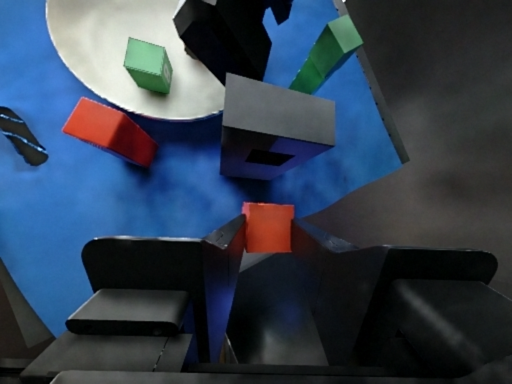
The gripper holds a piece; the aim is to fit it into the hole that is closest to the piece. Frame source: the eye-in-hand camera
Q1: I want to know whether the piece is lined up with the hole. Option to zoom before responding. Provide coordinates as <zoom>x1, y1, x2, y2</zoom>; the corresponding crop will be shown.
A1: <zoom>200, 130, 360, 290</zoom>
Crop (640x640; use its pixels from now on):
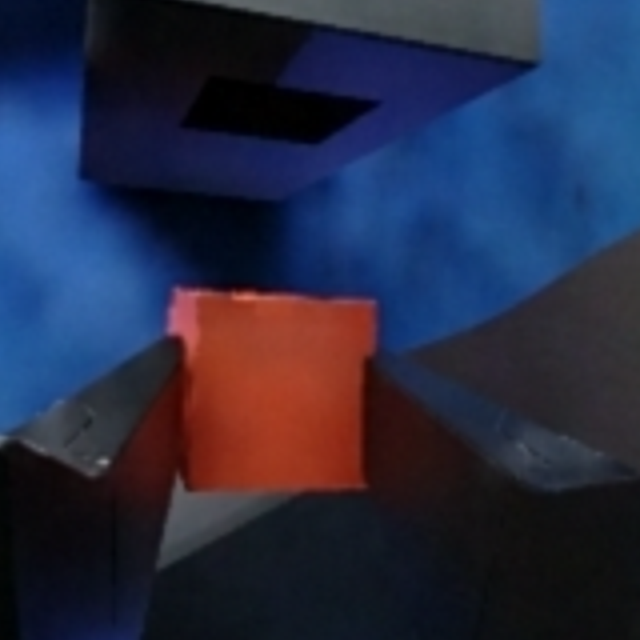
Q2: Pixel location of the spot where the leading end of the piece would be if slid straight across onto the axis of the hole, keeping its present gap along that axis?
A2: [264, 295]
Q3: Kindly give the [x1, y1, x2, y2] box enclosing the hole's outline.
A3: [178, 75, 383, 145]
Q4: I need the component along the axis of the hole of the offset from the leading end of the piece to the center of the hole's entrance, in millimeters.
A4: 34
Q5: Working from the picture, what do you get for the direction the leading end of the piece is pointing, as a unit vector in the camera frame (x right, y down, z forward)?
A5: [0.06, -1.00, 0.06]
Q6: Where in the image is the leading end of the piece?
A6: [265, 295]
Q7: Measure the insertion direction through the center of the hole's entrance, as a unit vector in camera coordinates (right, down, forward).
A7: [0.05, -0.99, 0.11]
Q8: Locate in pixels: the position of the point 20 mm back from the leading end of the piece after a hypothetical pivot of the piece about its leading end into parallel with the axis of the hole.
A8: [260, 407]
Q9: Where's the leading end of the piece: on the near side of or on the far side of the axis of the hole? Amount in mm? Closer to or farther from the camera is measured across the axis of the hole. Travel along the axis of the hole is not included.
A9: Unclear from this view: probably between 6 mm to the near side and 4 mm to the far side. A closer look or another angle would help.
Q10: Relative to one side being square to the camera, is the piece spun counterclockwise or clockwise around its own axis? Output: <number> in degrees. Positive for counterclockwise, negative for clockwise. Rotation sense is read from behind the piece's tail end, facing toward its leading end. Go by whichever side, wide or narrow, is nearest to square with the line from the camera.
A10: -17
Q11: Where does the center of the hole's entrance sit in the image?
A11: [272, 116]
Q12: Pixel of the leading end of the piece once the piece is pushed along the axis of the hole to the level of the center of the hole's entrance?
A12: [272, 116]
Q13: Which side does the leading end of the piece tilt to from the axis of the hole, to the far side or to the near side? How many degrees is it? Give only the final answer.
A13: 3° to the near side
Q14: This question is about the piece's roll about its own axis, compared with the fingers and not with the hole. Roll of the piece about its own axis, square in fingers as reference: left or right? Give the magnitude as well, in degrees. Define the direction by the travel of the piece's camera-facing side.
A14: 12° right
